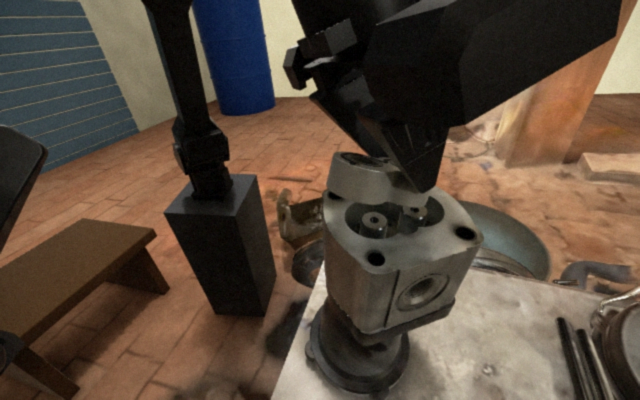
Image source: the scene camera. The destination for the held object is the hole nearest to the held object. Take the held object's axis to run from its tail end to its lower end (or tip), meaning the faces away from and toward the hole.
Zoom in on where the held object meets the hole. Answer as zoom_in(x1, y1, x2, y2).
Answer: zoom_in(220, 60, 490, 330)
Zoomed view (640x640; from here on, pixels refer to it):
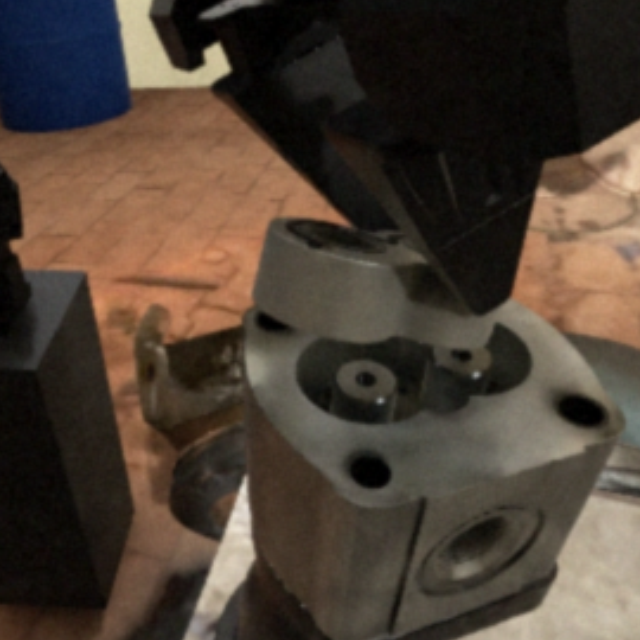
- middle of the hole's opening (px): (413, 361)
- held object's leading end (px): (371, 316)
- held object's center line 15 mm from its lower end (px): (386, 268)
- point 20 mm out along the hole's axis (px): (424, 308)
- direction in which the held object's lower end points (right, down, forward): [-0.21, 0.90, 0.37]
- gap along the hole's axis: 16.2 mm
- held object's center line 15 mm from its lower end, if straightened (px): (377, 273)
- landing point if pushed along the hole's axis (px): (365, 358)
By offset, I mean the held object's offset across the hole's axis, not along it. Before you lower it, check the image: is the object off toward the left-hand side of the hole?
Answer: Yes
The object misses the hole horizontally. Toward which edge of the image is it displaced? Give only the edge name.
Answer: left
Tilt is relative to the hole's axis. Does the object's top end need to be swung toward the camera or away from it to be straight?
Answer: The top end needs to be swung toward the camera.
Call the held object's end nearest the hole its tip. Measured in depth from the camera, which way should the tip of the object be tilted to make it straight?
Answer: Away from the camera
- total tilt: 21°
